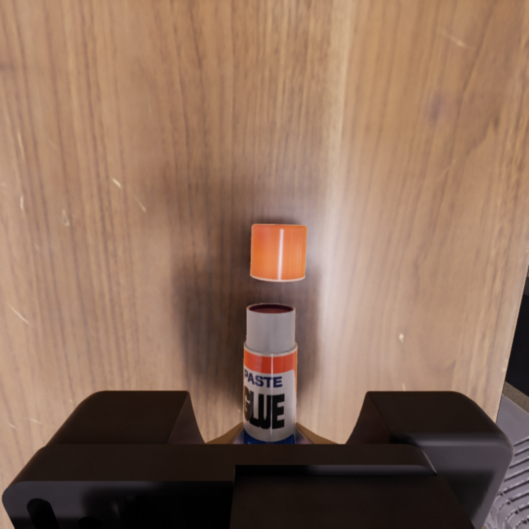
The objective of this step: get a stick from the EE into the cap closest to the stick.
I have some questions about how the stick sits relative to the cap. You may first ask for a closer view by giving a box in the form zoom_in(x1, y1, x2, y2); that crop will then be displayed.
zoom_in(90, 239, 380, 529)
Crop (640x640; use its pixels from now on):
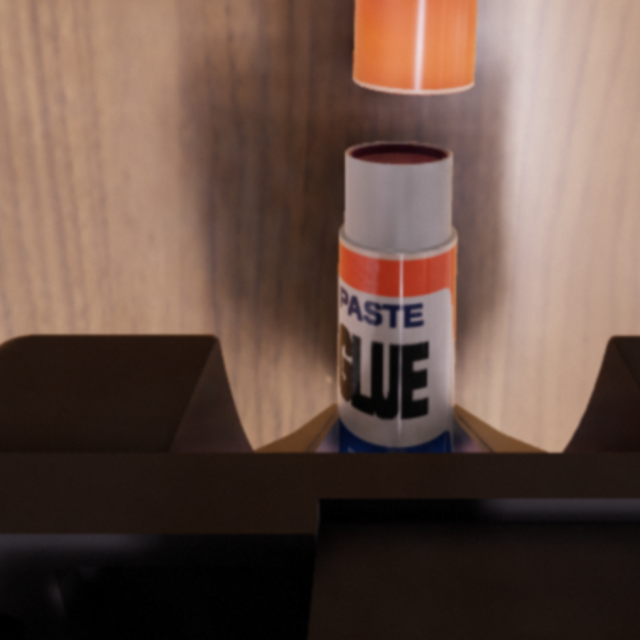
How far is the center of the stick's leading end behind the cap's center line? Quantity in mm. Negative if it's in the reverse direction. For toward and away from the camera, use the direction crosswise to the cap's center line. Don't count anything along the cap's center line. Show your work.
Leading end at (398, 151), cap at (413, 80)
Gap along the axis ≈ 15.6 mm
Pushed straight in, it lands at (401, 84)
Its miss has a component of 3.7 px toward the viewer
Scale that way ≈ 0.95 px/mm
Offset = 3.7 / 0.95 = 3.9 mm
Final answer: -3.9
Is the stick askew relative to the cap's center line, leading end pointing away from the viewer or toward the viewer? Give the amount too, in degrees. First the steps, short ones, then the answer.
Leading end at (398, 151)
50 mm back along its center line: (396, 366)
If it were straight, that would be at (391, 351)
The difference has a component of 16.3 px toward the viewer
At about 2.9 px/mm, that's 16.3 / 2.9 = 5.6 mm
Its rear end leans asin(5.6 / 50) = 6° that way, so its leading end points away from the viewer
Final answer: 6° away
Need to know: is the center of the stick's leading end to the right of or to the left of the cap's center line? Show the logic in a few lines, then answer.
Leading end at (398, 151), cap at (413, 80)
Gap along the axis ≈ 15.6 mm
Pushed straight in, it lands at (401, 84)
Its miss has a component of 12.1 px to the left
Scale that way ≈ 4.47 px/mm
Offset = 12.1 / 4.47 = 2.7 mm
Final answer: Left
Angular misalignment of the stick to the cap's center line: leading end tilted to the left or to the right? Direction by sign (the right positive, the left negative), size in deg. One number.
-1
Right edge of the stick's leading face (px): (452, 152)
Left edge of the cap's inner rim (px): (357, 78)
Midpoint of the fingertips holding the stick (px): (390, 419)
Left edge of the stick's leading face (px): (345, 150)
